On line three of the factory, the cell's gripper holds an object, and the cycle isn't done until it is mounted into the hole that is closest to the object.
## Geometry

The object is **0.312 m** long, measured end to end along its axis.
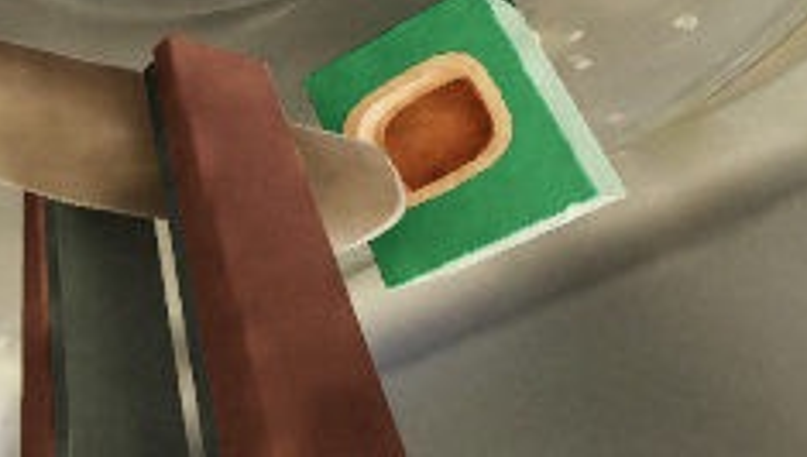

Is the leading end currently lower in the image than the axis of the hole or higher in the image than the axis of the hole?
Lower

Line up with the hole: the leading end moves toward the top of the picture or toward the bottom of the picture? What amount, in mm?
Up, 14.7 mm

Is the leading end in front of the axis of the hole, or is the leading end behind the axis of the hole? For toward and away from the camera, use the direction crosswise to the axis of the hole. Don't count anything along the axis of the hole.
Behind

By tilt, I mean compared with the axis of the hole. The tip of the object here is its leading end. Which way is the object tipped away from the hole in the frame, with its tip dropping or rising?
dropping

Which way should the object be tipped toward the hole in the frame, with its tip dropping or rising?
rising

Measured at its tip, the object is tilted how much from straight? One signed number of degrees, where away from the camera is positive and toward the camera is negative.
-16°

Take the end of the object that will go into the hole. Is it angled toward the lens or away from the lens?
Toward the lens
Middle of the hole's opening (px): (423,130)
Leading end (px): (370,206)
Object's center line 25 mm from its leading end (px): (282,183)
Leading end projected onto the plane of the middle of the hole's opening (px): (385,206)
